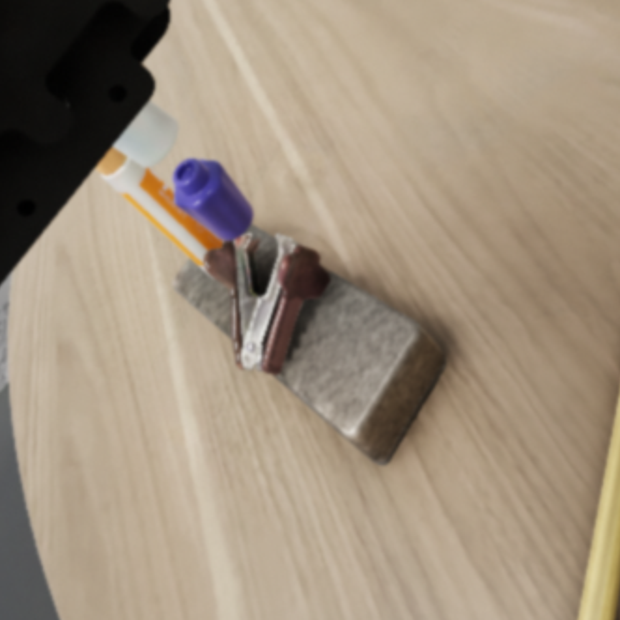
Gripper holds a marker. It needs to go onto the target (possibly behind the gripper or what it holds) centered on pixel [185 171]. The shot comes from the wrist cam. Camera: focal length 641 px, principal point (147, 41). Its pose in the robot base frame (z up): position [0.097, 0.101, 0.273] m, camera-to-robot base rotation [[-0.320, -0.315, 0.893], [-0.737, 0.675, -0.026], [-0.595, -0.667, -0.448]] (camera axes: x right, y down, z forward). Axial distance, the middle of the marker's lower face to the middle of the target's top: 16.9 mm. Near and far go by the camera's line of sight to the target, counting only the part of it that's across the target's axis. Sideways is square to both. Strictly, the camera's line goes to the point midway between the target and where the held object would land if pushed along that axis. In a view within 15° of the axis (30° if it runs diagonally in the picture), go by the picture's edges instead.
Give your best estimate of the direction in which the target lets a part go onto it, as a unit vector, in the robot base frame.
[0.00, 0.00, -1.00]
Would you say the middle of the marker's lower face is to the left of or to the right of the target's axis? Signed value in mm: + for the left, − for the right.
-0.5
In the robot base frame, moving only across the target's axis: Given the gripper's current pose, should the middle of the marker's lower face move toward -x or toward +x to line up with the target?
+x
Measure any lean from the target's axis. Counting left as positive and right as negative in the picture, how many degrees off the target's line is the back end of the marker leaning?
9.6°
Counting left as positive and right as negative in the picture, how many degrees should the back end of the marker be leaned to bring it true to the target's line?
-9.6°
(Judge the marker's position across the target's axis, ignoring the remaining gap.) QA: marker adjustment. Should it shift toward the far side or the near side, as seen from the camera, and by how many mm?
Far side, 2.9 mm
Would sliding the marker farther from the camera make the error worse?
No
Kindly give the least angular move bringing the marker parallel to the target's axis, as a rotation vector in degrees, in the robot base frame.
[10, -3, 0]
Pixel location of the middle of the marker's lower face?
(158, 142)
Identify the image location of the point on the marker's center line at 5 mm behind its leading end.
(146, 133)
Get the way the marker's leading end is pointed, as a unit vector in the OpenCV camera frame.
[0.73, 0.56, 0.40]
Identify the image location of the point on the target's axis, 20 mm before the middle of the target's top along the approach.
(148, 133)
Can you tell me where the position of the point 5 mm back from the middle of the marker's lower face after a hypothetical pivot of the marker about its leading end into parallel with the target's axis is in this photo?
(149, 132)
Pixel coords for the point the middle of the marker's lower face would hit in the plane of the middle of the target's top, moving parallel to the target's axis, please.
(190, 174)
